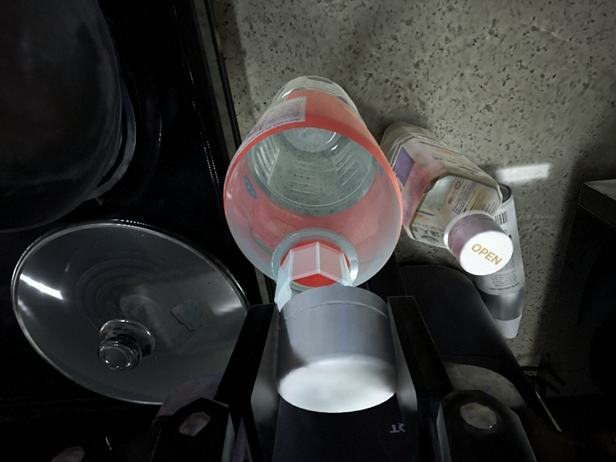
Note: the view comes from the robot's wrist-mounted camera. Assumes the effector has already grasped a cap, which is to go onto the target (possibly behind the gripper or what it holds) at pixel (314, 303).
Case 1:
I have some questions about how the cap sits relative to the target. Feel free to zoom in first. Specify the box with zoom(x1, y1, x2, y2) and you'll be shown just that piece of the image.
zoom(190, 202, 450, 462)
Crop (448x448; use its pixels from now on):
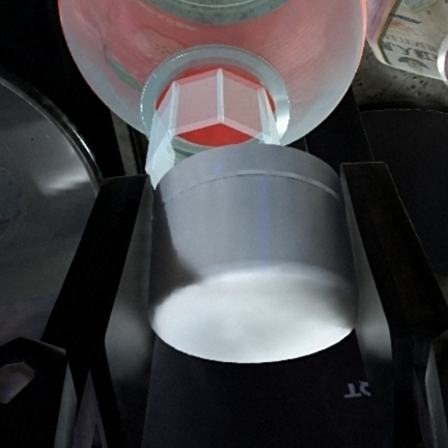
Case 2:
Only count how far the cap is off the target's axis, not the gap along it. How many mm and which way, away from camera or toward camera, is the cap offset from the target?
4.1 mm toward the camera.
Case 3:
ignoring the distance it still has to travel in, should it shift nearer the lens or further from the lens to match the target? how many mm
further from the lens, 4.1 mm
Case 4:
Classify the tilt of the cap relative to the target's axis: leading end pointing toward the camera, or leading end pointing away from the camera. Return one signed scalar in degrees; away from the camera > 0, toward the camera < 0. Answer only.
-14.8
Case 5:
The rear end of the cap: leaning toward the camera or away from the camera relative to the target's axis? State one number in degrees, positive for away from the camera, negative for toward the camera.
14.8
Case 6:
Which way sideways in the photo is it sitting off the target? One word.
right
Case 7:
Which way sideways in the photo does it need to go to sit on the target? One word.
left
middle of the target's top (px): [215, 174]
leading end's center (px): [247, 200]
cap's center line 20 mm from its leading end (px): [257, 322]
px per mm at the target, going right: 5.4
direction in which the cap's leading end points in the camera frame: [-0.01, -0.68, 0.74]
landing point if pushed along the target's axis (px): [244, 155]
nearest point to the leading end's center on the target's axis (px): [215, 220]
